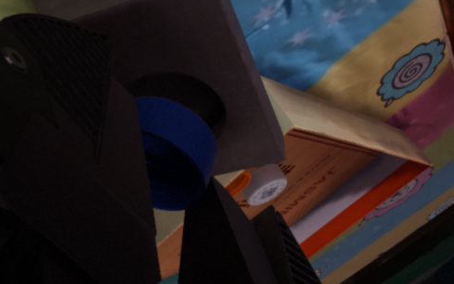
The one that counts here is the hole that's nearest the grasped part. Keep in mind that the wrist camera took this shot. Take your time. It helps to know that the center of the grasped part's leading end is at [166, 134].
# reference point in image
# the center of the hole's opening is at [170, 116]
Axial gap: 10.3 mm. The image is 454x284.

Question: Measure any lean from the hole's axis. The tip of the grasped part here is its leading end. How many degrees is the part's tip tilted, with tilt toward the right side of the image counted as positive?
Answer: 14.4°
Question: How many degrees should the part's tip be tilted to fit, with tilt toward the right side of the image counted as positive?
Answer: -14.4°
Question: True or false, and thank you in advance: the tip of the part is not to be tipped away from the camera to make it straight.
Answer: False
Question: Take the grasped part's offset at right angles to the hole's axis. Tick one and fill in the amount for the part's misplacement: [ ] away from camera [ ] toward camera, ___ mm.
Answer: Toward camera, 2.1 mm
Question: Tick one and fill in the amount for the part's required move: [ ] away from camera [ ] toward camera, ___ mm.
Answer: Away from camera, 2.1 mm
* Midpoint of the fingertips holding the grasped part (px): [162, 143]
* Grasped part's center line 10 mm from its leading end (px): [153, 160]
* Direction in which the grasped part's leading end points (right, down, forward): [0.34, -0.61, 0.71]
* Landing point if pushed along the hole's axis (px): [170, 111]
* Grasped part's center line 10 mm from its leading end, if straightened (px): [163, 160]
